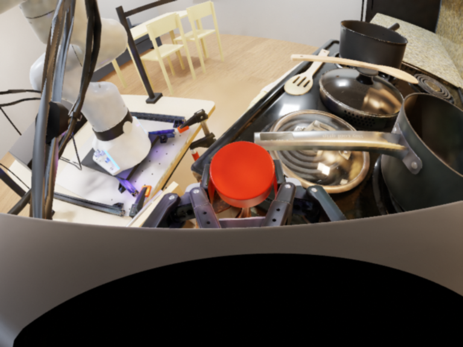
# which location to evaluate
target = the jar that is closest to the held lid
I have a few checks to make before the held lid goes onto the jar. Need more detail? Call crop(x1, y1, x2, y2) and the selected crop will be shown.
crop(120, 80, 330, 290)
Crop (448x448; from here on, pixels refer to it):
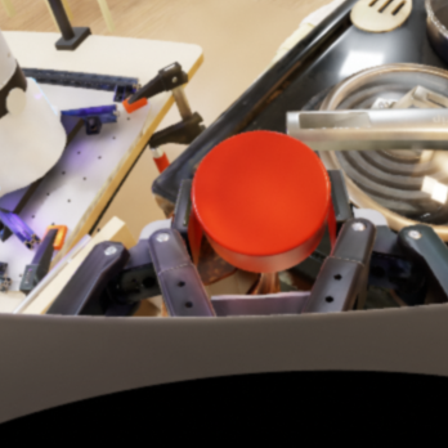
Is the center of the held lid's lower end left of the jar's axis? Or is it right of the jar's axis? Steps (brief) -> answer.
Bottom at (264, 214), jar at (202, 240)
Gap along the axis ≈ 13.1 mm
Pushed straight on, it lands at (267, 230)
Its miss has a component of 65.5 px right
Scale that way ≈ 2.14 px/mm
Offset = 65.5 / 2.14 = 30.6 mm
Final answer: Right
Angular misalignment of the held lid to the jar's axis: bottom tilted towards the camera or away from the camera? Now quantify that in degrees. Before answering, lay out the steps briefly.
If it were straight, the held lid would be seen about 36° from end-on
It's seen about 20° from end-on
Its top leans 36 - 20 = 16° towards the camera, so its bottom points away from the camera
Final answer: 16° away
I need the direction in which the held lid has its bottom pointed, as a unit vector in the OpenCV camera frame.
[0.11, 0.37, 0.92]
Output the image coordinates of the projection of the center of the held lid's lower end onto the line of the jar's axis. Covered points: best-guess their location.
(196, 224)
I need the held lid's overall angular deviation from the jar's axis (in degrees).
16
